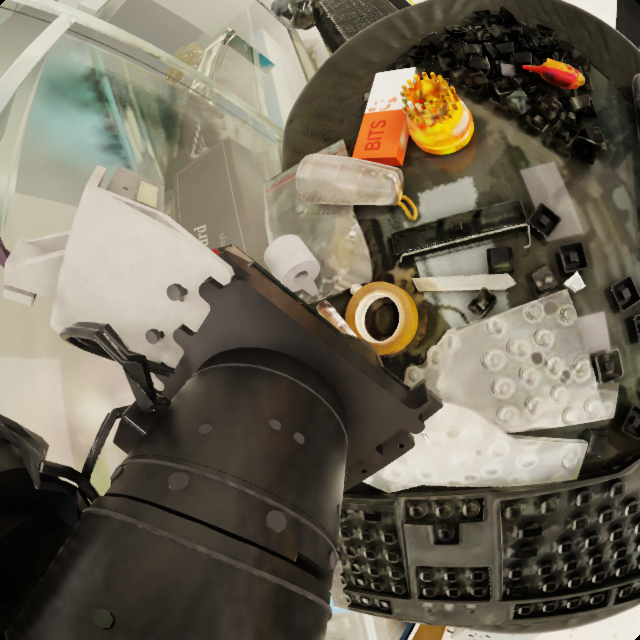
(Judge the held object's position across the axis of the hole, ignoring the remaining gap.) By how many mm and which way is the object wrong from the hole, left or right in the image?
1.1 mm right
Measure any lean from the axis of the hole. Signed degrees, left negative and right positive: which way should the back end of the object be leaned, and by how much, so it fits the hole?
-4°
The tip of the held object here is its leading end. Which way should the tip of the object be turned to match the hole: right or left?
Right
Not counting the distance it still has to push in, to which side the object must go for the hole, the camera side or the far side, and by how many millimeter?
To the camera side, 7.4 mm.
